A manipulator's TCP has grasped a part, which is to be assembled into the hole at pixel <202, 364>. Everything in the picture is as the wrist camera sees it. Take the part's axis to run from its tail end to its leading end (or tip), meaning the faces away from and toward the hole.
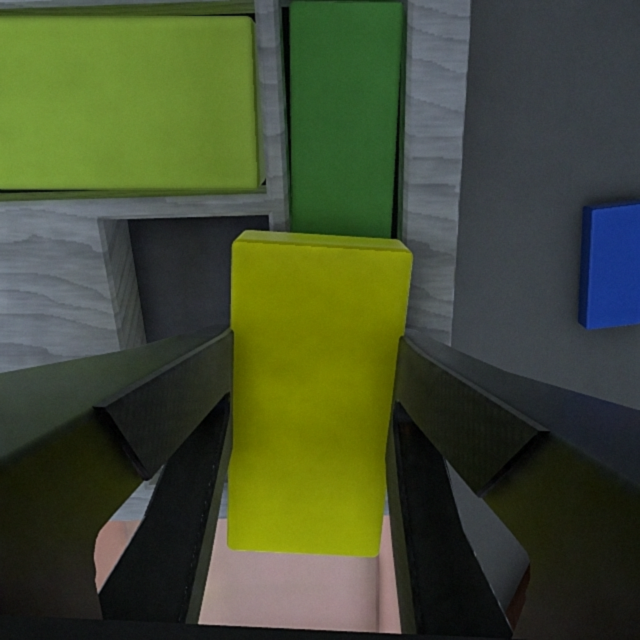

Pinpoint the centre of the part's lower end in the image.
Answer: [312, 384]
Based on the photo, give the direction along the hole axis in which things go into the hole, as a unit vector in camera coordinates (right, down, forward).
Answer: [0.01, -0.36, 0.93]
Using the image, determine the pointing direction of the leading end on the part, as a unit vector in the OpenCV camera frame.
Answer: [0.00, -0.29, 0.96]
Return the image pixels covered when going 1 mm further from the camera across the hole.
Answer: 4.3
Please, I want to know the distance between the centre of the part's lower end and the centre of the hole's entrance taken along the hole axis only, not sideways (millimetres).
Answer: 8 mm
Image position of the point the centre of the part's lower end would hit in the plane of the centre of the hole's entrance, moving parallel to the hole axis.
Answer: [313, 366]
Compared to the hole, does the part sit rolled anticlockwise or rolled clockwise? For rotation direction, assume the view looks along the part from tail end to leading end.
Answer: Clockwise
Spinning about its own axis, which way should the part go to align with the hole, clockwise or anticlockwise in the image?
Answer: It should go anticlockwise.
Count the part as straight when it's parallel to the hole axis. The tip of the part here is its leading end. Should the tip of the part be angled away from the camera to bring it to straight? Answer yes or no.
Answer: no
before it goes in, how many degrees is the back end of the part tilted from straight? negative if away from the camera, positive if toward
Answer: +4°
